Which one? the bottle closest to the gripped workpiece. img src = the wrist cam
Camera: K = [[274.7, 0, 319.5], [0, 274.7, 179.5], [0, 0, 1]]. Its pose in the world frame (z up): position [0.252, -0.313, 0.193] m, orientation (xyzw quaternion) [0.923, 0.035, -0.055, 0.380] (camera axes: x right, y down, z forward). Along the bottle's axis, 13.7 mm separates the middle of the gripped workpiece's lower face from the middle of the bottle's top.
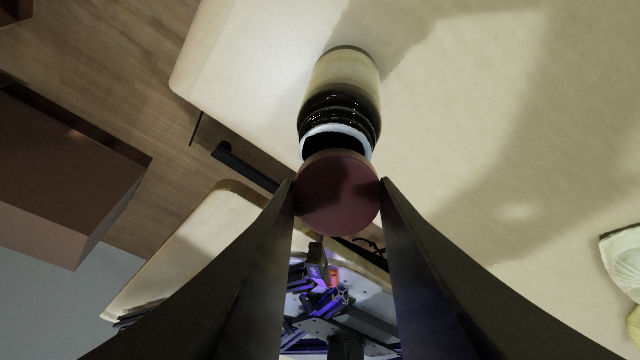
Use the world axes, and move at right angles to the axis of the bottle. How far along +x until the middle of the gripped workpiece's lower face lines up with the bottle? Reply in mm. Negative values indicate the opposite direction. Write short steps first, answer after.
Move right ≈ -3.0 mm, along [1.00, -0.03, 0.00]
Move farther from the camera ≈ -9.0 mm, along [-0.03, -1.00, 0.00]
x: -3.0 × 1.0 + -9.0 × -0.03 = -2.7 mm
So: -2.7
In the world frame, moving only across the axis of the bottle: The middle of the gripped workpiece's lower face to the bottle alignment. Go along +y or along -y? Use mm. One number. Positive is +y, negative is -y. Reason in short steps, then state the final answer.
Move right ≈ -3.0 mm, along [1.00, -0.03, 0.00]
Move farther from the camera ≈ -9.0 mm, along [-0.03, -1.00, 0.00]
y: -3.0 × -0.03 + -9.0 × -1.0 = 9.1 mm
So: 9.1
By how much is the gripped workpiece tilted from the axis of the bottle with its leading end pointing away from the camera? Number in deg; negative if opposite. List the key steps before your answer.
If it were straight, the gripped workpiece would be seen about 46° from end-on
It's seen about 23° from end-on
Its back end leans 46 - 23 = 23° closer to the camera, so its leading end points farther from the camera
So: 23
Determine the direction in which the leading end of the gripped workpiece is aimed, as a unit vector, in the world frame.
[-0.06, -0.40, -0.92]
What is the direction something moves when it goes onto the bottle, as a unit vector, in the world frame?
[0.00, 0.00, -1.00]
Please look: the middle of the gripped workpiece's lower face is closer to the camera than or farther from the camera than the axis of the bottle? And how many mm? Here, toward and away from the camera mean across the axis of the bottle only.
9.0 mm farther
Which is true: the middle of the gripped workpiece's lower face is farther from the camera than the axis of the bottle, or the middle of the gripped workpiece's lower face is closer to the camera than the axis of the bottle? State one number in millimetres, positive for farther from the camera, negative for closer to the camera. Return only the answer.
9.0
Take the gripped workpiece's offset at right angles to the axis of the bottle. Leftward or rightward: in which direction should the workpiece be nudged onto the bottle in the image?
Leftward
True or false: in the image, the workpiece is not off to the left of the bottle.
True
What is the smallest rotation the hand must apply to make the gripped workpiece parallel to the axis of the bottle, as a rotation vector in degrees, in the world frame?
[23, -4, 0]
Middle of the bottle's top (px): [334, 155]
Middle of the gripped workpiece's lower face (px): [336, 188]
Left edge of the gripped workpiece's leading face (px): [294, 184]
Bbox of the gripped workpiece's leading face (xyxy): [294, 147, 379, 225]
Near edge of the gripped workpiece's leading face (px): [341, 147]
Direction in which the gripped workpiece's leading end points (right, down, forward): [0.05, -0.36, 0.93]
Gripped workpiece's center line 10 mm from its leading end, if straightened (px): [334, 204]
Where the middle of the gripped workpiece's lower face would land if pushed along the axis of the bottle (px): [338, 169]
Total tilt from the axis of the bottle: 24°
